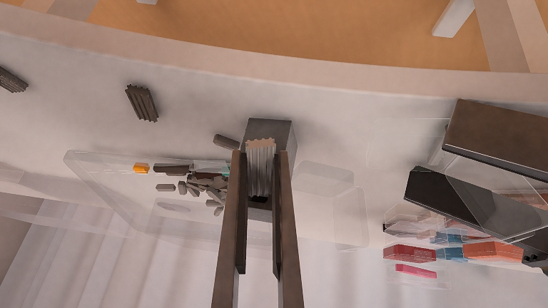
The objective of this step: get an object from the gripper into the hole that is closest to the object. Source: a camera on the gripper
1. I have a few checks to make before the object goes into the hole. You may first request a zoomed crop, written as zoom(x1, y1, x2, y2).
zoom(210, 120, 330, 240)
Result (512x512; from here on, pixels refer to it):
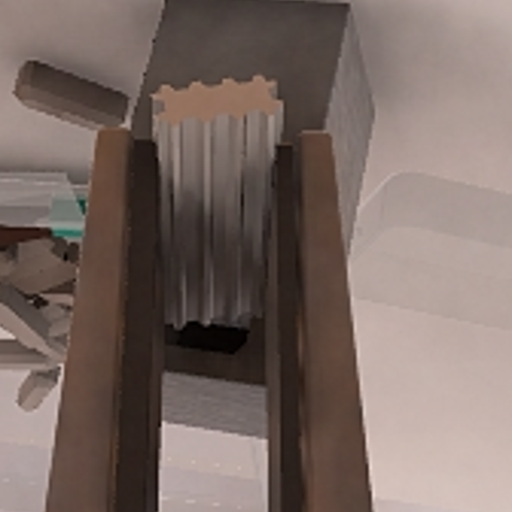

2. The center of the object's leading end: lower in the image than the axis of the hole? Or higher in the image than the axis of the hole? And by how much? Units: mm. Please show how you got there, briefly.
Leading end at (214, 302), hole at (193, 314)
Gap along the axis ≈ 12.4 mm
Pushed straight in, it lands at (234, 330)
Its miss has a component of 19.2 px toward the bottom of the picture
Scale that way ≈ 6.71 px/mm
Offset = 19.2 / 6.71 = 2.9 mm
Answer: 2.9 mm lower

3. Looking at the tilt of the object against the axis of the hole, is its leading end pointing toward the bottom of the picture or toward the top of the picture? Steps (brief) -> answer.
Leading end at (214, 302)
30 mm back along its center line: (217, 138)
If it were straight, that would be at (152, 215)
The difference has a component of 81.2 px toward the top of the picture
At about 8.02 px/mm, that's 81.2 / 8.02 = 10.1 mm
Its rear end leans asin(10.1 / 30) = 20° that way, so its leading end points toward the bottom of the picture
Answer: down

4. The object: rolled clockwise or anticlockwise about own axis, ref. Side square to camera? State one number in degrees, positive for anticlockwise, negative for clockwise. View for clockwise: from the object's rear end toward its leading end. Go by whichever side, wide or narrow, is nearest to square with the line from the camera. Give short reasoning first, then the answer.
Across its leading end, its midline runs from (161, 310) to (266, 295)
Square to the camera, that would run from (161, 302) to (267, 303)
So it's rolled about 11° anticlockwise
Answer: 11

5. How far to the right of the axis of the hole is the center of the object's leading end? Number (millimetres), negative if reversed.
6.1

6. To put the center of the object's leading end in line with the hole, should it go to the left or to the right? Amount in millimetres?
6.1 mm left

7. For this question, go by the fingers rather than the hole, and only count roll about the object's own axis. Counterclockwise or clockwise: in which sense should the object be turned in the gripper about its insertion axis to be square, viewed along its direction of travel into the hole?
Clockwise

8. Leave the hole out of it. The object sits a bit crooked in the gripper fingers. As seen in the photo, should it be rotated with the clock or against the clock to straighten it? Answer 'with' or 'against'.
with

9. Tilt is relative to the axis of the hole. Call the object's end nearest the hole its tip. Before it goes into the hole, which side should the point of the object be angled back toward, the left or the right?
It should be angled back toward the right.

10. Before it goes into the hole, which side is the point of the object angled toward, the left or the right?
It's angled toward the left.

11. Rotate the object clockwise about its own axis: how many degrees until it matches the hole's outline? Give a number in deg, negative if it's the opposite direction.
25

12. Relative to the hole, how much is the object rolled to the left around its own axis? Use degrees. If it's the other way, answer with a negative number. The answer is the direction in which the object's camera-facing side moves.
-25

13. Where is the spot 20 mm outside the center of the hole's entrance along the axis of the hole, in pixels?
(155, 265)

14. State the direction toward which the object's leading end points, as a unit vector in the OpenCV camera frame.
[-0.04, 0.72, 0.69]

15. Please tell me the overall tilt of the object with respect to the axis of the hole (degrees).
24
